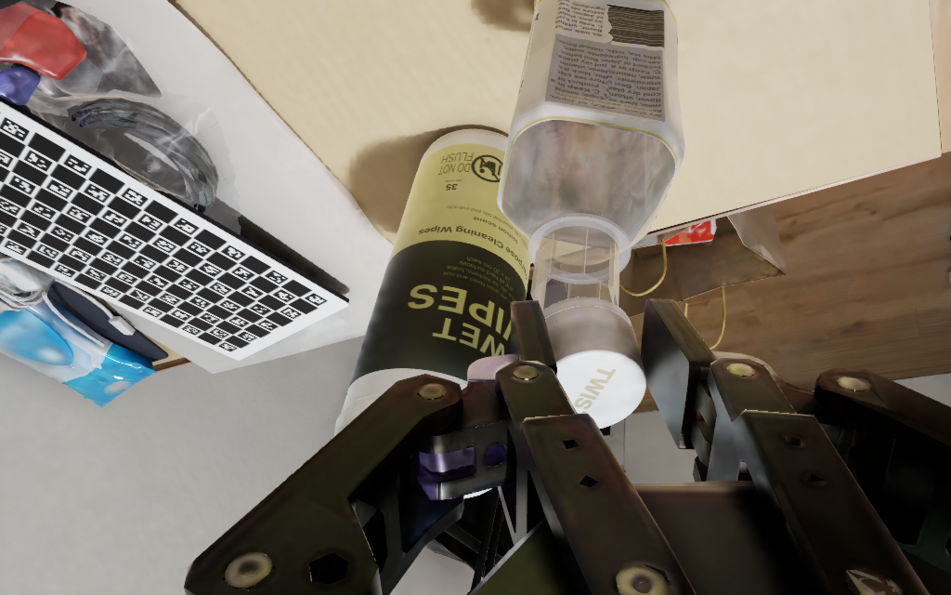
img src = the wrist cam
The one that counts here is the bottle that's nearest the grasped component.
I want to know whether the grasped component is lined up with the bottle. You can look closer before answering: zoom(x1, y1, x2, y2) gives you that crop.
zoom(480, 210, 700, 430)
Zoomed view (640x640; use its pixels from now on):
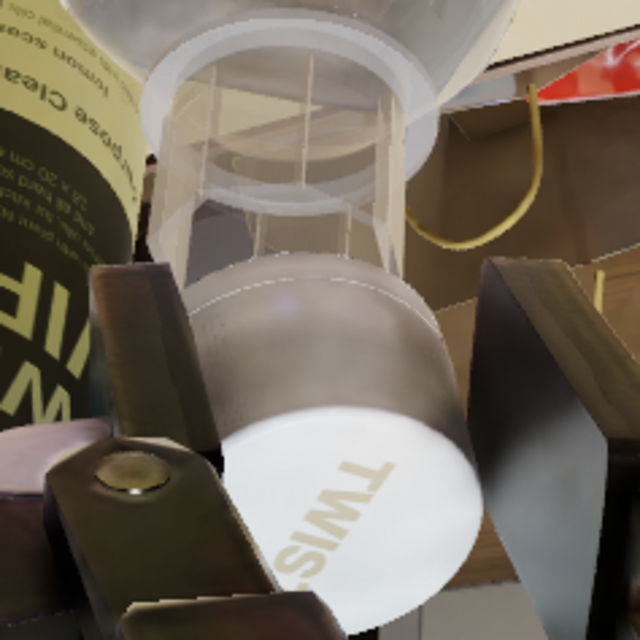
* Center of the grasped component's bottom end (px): [283, 381]
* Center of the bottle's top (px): [275, 264]
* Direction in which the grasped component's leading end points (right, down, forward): [-0.04, -0.57, 0.82]
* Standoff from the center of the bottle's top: 14 mm
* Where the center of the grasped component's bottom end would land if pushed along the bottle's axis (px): [291, 269]
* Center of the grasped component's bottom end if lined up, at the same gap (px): [265, 375]
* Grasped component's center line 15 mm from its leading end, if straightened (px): [273, 510]

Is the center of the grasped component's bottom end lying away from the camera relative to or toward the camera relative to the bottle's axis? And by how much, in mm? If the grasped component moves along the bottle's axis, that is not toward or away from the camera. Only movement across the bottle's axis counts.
Away, 1 mm

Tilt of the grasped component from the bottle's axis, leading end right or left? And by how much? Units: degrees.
Left, 12°

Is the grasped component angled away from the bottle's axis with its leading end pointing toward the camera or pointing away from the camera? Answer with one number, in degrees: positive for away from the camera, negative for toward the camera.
16

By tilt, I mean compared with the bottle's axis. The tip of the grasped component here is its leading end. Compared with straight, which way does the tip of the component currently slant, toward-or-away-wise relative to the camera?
Away from the camera
